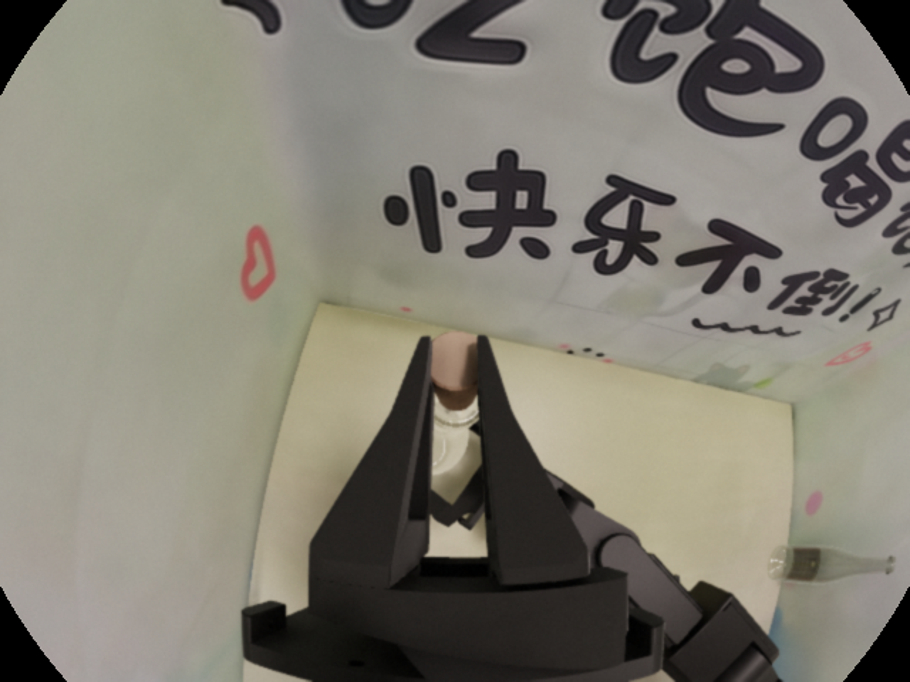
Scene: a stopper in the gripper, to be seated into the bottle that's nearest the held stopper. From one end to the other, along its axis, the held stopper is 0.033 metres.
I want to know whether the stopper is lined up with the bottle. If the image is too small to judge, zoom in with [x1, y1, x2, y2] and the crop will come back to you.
[390, 330, 540, 480]
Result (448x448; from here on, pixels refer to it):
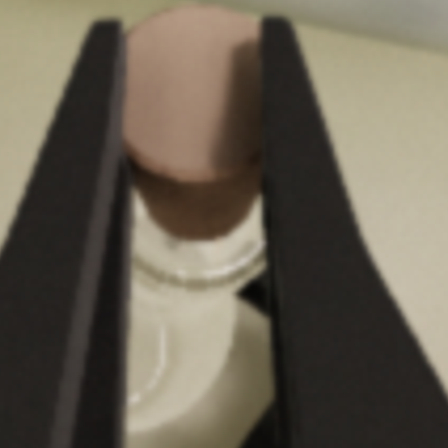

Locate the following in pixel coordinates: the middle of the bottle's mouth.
(197, 194)

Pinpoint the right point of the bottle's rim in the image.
(271, 196)

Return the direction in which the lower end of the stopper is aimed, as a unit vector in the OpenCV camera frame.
[0.01, 0.49, 0.87]

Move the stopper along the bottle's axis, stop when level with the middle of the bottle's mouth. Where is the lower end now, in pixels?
(196, 192)

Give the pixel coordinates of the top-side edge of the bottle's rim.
(197, 122)

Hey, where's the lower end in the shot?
(198, 188)

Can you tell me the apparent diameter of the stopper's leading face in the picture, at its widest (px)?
118

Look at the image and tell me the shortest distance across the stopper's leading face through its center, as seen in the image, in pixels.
109

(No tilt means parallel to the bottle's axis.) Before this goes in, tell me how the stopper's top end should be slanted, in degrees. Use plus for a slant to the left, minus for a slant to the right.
-8°

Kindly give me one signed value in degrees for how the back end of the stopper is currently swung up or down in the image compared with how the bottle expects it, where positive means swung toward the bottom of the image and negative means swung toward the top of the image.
-8°

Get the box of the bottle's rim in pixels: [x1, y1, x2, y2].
[122, 122, 271, 269]
